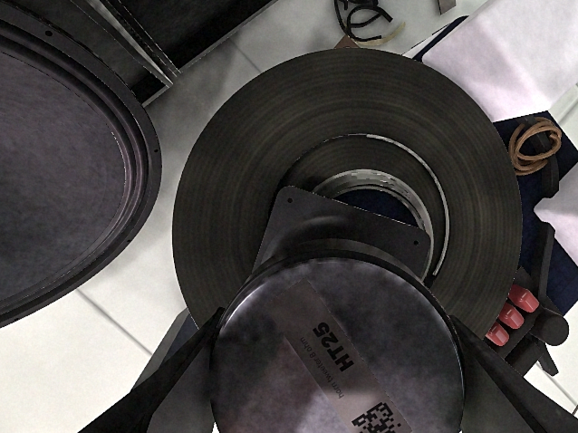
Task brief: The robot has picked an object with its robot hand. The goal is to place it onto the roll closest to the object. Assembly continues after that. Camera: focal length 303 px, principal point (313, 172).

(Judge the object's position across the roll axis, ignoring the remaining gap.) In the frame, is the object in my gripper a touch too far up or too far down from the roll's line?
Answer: down
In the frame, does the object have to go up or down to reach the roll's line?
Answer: It has to go up in the frame.
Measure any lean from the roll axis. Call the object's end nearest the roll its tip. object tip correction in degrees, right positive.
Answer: -12
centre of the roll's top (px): (362, 228)
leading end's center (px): (331, 281)
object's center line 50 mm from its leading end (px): (332, 324)
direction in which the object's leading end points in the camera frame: [0.05, -0.01, 1.00]
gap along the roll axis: 13.9 mm
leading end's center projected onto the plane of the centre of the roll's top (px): (327, 273)
